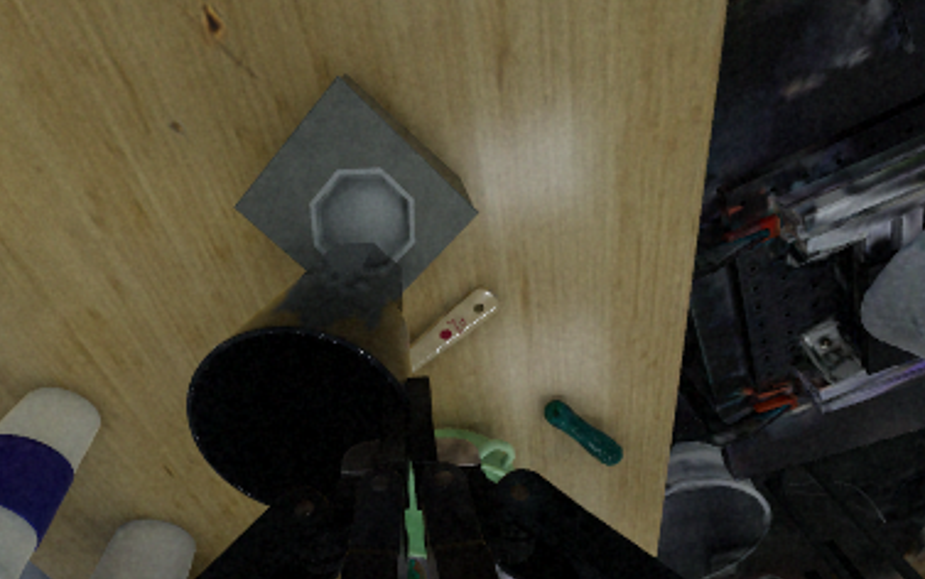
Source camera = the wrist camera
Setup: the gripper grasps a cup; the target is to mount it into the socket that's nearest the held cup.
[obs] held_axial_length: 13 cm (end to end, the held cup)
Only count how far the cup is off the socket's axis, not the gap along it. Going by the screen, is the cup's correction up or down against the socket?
The correction is up on the screen.

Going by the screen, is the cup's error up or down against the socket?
The error is down on the screen.

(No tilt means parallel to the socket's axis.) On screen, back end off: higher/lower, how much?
Lower, 8.5°

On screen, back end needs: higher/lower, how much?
Higher, 8.5°

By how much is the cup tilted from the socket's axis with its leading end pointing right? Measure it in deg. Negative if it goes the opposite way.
3.8

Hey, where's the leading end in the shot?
(359, 284)

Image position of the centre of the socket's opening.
(362, 222)

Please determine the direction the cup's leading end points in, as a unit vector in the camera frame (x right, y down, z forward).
[0.11, -0.43, 0.90]

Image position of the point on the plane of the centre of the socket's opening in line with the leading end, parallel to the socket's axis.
(360, 280)
